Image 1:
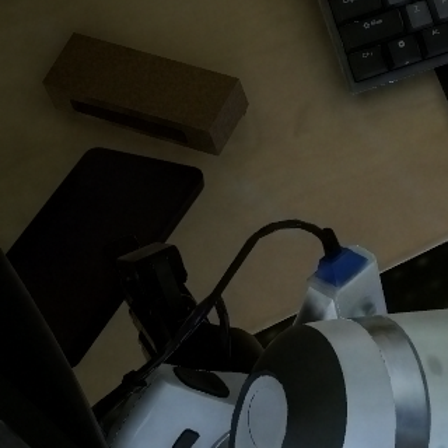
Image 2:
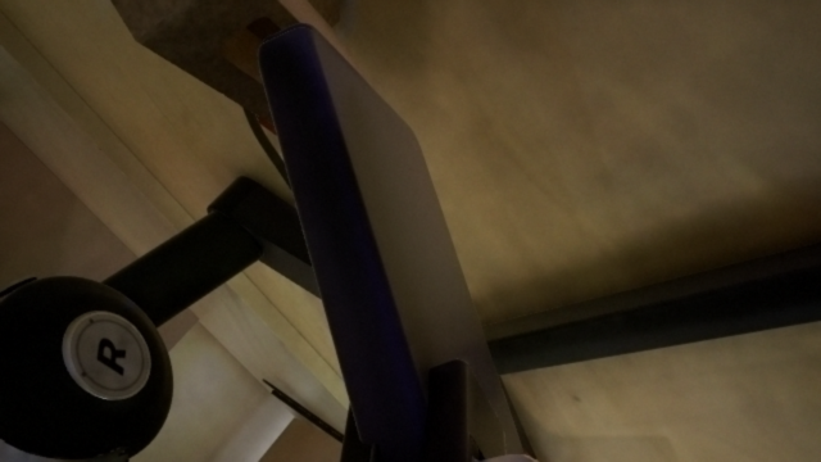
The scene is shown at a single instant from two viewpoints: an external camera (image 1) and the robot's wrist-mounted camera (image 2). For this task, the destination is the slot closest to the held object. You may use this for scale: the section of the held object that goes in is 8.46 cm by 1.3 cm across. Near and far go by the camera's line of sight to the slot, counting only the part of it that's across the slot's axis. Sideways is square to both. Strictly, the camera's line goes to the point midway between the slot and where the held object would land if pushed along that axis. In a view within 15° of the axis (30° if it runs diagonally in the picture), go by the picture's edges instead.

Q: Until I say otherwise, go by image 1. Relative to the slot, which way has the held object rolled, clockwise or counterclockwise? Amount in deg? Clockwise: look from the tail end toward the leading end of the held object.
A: 1.1° counterclockwise
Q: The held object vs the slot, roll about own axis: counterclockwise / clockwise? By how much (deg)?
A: 1.1° counterclockwise
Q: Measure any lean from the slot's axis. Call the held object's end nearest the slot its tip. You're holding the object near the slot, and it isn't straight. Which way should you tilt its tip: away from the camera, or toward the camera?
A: toward
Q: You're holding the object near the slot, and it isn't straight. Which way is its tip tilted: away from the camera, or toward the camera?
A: away
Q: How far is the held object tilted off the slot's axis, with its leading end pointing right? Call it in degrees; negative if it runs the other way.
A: 4.7
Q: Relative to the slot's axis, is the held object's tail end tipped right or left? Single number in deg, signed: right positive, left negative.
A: -4.7
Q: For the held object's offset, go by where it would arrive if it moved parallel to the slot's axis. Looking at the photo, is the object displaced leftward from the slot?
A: No
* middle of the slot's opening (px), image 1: (128, 120)
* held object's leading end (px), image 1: (149, 162)
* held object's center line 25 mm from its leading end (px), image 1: (131, 186)
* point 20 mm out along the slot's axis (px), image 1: (113, 145)
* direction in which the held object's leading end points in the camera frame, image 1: [0.38, -0.60, 0.70]
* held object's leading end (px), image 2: (347, 87)
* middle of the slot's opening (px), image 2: (306, 87)
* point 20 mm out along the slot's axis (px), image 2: (343, 141)
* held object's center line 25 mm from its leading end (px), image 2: (375, 177)
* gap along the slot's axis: 18.0 mm
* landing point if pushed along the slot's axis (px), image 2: (310, 34)
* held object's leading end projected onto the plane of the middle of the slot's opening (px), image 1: (162, 140)
